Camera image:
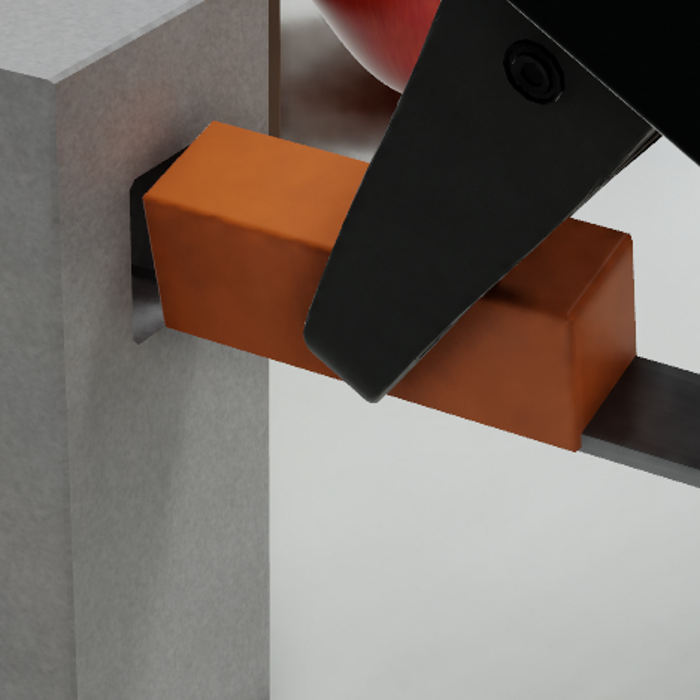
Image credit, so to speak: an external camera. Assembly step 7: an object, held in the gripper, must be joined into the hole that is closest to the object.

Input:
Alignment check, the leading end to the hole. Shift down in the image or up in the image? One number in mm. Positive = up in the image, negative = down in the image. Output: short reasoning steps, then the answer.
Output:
Leading end at [185, 223], hole at [171, 239]
Gap along the axis ≈ 2.3 mm
Pushed straight in, it lands at [168, 218]
Its miss has a component of 19.6 px up in the image
Scale that way ≈ 8.74 px/mm
Offset = 19.6 / 8.74 = 2.2 mm
=> -2.2
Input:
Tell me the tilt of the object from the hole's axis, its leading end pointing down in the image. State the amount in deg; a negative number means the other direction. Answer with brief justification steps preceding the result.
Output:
Leading end at [185, 223]
50 mm back along its center line: [581, 337]
If it were straight, that would be at [581, 324]
The difference has a component of 12.2 px down in the image
At about 9.38 px/mm, that's 12.2 / 9.38 = 1.3 mm
Its tail end leans asin(1.3 / 50) = 1° that way, so its leading end points up in the image
=> -1
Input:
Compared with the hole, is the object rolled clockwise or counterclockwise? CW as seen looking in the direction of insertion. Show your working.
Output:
Across its leading end, its midline runs from [174, 153] to [196, 289]
Matched to the hole, that would run from [186, 143] to [184, 300]
So it's rolled about 15° counterclockwise
=> Counterclockwise
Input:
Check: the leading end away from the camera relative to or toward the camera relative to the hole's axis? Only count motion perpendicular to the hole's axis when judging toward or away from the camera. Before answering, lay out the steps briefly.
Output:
Leading end at [185, 223], hole at [171, 239]
Gap along the axis ≈ 2.3 mm
Pushed straight in, it lands at [168, 218]
Its miss has a component of 8.4 px toward the camera
Scale that way ≈ 4.38 px/mm
Offset = 8.4 / 4.38 = 1.9 mm
=> Toward
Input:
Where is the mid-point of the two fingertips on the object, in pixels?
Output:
[387, 326]
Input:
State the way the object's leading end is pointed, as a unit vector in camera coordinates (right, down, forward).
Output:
[-0.87, -0.27, 0.41]
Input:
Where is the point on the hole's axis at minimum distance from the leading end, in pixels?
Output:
[188, 244]
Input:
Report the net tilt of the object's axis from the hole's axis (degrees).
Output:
2°
